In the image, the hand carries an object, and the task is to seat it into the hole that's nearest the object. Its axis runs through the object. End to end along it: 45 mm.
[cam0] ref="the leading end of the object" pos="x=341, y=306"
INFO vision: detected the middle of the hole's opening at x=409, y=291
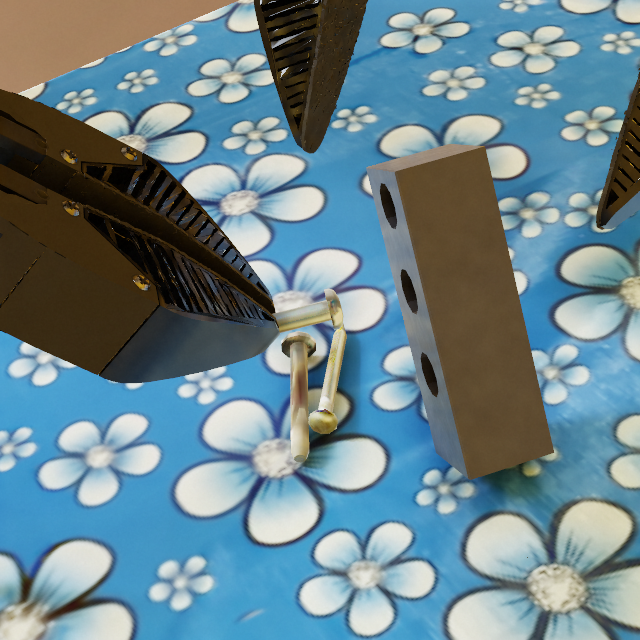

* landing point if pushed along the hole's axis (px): x=409, y=286
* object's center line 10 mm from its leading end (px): x=305, y=315
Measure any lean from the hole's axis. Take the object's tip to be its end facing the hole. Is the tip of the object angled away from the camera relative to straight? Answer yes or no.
no
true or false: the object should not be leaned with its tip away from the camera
false
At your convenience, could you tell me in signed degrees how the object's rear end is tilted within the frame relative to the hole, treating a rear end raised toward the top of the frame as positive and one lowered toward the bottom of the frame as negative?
+2°
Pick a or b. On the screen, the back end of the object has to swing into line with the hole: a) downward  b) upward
a
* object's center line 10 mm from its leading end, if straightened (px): x=306, y=317
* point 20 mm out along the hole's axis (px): x=341, y=311
